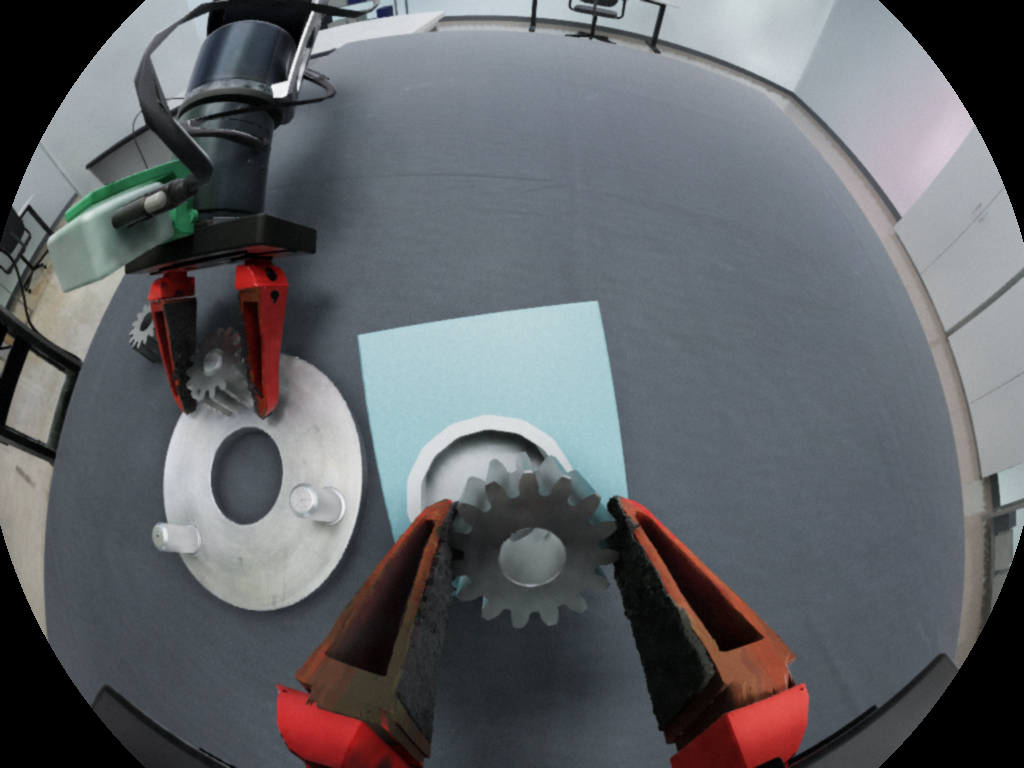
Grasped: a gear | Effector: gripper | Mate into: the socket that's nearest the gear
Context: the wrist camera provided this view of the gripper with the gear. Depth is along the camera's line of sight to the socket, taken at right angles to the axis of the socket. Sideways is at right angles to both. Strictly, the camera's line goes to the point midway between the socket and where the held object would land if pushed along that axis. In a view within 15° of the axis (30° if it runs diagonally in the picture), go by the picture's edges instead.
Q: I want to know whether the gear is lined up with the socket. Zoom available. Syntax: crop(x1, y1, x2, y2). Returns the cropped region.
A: crop(430, 410, 730, 710)
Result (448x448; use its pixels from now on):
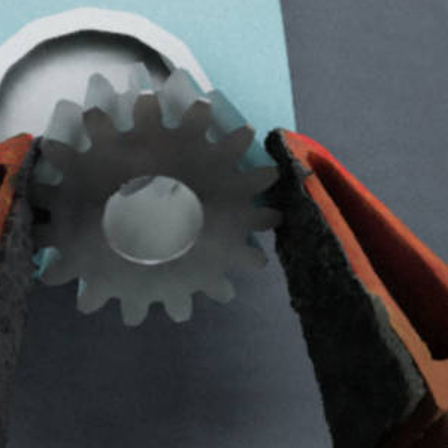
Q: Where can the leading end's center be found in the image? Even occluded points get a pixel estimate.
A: x=143, y=165
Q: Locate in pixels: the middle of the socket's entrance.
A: x=93, y=136
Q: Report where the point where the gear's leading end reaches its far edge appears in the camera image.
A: x=177, y=251
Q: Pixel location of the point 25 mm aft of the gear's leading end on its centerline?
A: x=152, y=220
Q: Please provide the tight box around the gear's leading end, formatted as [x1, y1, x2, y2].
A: [37, 63, 247, 256]
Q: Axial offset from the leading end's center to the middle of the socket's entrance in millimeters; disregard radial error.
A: 8 mm
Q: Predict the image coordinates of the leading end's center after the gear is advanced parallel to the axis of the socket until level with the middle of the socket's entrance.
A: x=137, y=153
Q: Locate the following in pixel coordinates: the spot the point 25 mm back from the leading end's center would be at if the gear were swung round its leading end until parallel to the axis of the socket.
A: x=169, y=216
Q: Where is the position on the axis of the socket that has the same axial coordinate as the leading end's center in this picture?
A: x=96, y=147
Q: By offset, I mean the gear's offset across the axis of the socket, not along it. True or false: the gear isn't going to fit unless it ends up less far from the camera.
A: True
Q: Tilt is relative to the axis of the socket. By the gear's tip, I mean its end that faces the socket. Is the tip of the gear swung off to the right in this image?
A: Yes.
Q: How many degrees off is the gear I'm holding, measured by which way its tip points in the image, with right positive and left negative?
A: 6°
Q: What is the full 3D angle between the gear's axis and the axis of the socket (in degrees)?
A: 6 deg
